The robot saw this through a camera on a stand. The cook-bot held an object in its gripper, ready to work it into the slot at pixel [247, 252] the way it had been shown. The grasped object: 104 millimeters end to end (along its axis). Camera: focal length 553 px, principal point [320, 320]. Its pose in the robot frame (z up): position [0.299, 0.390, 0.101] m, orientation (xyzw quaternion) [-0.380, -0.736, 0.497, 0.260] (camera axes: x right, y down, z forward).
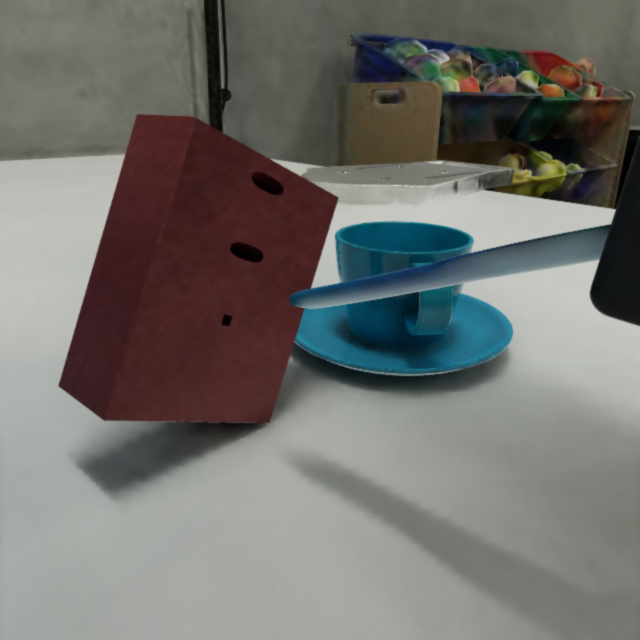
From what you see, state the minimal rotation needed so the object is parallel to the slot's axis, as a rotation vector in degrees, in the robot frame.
[-21, 3, -3]
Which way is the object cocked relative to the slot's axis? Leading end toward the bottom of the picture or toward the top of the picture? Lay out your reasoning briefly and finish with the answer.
Leading end at [294, 302]
50 mm back along its center line: [464, 270]
If it were straight, that would be at [464, 359]
The difference has a component of 84.8 px toward the top of the picture
At about 4.89 px/mm, that's 84.8 / 4.89 = 17.3 mm
Its tail end leans asin(17.3 / 50) = 20° that way, so its leading end points toward the bottom of the picture
=> Down
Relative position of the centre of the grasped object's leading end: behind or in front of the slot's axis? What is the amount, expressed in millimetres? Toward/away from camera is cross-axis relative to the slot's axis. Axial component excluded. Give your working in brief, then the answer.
Leading end at [294, 302], slot at [247, 252]
Gap along the axis ≈ 21.1 mm
Pushed straight in, it lands at [242, 285]
Its miss has a component of 4.7 px away from the viewer
Scale that way ≈ 2.62 px/mm
Offset = 4.7 / 2.62 = 1.8 mm
=> Behind, 1.8 mm
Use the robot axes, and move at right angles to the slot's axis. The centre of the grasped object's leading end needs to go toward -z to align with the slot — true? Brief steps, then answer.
Move toward the bottom of the picture ≈ -9.4 mm, along [0.42, -0.05, -0.91]
Move away from the viewer ≈ -1.8 mm, along [-0.90, 0.12, -0.42]
z: -9.4 × -0.91 + -1.8 × -0.42 = 9.3 mm
=> No
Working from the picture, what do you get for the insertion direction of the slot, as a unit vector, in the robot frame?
[-0.13, -0.99, 0.00]
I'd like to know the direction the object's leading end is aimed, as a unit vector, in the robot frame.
[-0.07, -0.93, -0.36]
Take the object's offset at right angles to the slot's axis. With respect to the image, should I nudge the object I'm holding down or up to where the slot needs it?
up
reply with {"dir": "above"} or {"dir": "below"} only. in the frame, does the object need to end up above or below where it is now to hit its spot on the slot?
{"dir": "above"}
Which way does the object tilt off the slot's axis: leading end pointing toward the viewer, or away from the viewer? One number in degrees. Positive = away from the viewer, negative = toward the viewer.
+6
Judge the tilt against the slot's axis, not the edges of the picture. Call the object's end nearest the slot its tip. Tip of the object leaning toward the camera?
No
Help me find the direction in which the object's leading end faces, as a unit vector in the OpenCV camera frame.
[-0.72, 0.11, 0.68]
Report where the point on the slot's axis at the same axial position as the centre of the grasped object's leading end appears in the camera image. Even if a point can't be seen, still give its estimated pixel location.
[300, 267]
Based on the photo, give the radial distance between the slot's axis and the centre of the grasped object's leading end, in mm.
9.6 mm
